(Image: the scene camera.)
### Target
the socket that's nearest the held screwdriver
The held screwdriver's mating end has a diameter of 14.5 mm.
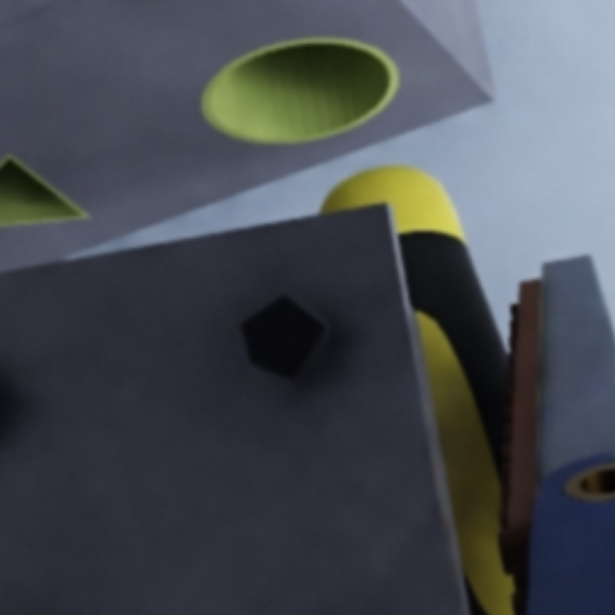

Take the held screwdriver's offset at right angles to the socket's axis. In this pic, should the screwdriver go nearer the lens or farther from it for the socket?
Nearer
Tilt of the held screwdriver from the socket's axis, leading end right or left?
left
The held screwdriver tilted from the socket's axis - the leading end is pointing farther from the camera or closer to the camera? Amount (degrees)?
farther, 1°
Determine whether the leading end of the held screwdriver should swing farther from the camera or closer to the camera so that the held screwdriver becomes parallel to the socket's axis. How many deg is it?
closer, 1°
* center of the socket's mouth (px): (300, 92)
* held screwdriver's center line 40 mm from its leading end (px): (480, 566)
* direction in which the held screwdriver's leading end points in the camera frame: [-0.16, -0.81, 0.56]
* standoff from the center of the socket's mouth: 9.1 mm
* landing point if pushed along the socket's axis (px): (359, 106)
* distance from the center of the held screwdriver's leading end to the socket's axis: 7.1 mm
